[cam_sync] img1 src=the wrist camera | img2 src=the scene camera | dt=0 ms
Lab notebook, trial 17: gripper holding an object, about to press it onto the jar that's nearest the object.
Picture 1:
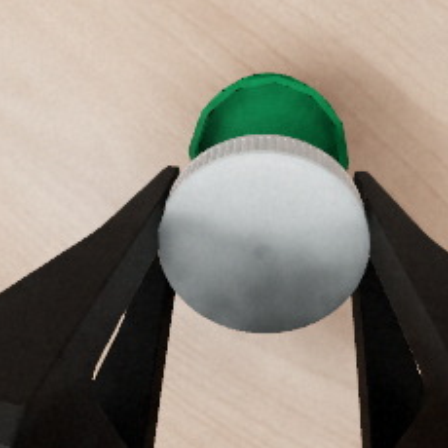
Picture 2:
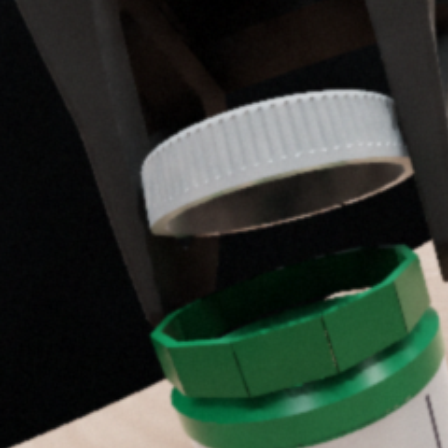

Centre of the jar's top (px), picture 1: (268, 157)
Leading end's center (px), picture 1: (264, 229)
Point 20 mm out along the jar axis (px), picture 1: (269, 174)
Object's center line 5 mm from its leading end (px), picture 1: (263, 242)
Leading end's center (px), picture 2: (286, 203)
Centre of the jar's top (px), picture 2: (282, 288)
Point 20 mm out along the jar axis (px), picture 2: (233, 138)
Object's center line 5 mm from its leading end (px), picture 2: (278, 171)
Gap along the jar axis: 10 mm
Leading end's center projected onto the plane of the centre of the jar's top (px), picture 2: (306, 263)
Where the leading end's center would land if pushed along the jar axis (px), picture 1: (264, 217)
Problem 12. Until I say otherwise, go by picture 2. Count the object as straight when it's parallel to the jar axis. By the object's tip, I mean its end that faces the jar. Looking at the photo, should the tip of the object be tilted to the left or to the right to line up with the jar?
To the right.
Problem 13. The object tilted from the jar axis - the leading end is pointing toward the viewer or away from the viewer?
Toward
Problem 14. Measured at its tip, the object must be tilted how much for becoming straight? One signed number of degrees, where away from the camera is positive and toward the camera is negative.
+12°
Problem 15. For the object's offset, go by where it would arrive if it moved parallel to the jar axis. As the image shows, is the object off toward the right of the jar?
Yes
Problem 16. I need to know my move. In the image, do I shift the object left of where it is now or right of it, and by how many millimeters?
Left of it, 4 mm
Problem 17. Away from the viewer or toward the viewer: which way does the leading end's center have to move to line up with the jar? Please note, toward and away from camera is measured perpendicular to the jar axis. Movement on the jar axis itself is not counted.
Toward
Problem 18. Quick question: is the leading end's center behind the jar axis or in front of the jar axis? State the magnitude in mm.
Behind, 13 mm
